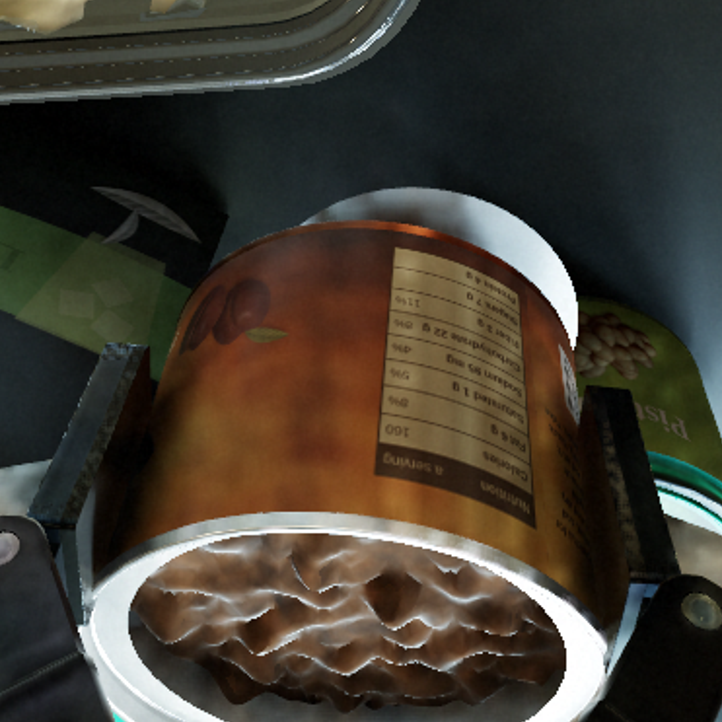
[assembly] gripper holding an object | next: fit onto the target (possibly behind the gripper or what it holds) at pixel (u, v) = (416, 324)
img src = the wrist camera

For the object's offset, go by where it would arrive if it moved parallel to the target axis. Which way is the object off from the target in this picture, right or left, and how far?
Left, 8.9 mm

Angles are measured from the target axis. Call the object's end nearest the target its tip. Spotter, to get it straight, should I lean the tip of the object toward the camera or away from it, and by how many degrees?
Away from the camera, 8°

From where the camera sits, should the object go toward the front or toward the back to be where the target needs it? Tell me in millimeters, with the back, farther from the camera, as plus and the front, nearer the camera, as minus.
-2.3 mm

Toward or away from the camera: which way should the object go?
Toward the camera
